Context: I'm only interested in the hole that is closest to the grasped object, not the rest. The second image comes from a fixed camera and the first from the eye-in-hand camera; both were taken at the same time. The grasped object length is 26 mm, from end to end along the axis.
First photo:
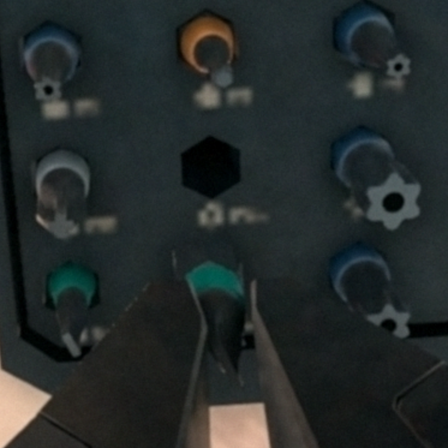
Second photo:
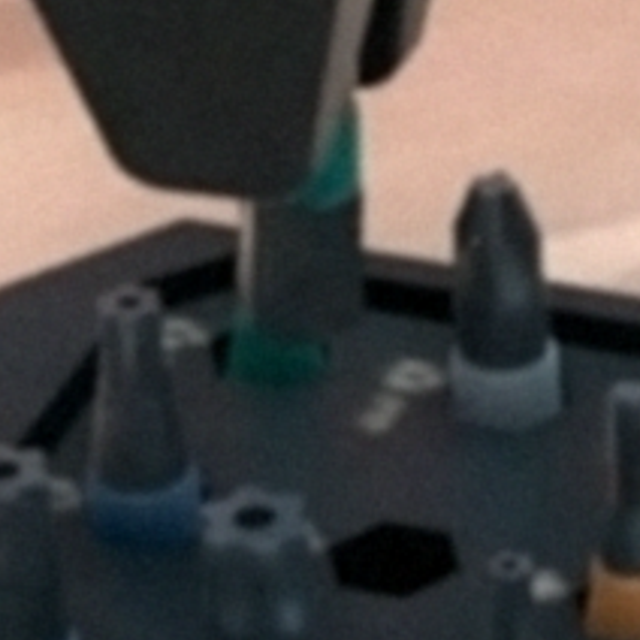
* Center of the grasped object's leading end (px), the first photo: [202, 260]
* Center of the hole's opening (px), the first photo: [210, 167]
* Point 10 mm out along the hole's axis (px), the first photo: [220, 197]
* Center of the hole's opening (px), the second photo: [394, 559]
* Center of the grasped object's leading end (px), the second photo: [302, 319]
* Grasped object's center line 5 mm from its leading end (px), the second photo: [303, 244]
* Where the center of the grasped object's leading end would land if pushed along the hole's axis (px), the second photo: [315, 517]
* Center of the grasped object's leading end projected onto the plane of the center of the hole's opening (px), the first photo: [190, 214]

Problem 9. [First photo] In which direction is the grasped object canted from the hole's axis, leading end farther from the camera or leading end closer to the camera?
Farther

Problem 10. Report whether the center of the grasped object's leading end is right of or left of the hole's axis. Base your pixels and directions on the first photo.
Left

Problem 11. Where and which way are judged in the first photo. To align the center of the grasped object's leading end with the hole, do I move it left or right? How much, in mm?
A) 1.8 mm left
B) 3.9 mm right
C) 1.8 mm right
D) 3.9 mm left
B

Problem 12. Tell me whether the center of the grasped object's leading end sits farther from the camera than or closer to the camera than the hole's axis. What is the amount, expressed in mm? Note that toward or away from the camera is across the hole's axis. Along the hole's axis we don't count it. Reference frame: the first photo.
5.2 mm farther

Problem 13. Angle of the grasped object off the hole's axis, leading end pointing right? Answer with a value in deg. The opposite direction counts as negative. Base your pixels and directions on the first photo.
0

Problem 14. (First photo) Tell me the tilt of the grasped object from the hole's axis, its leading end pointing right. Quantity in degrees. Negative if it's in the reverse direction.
0

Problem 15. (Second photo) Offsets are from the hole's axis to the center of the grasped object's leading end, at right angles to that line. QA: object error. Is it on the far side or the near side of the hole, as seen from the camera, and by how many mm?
Far side, 4.8 mm
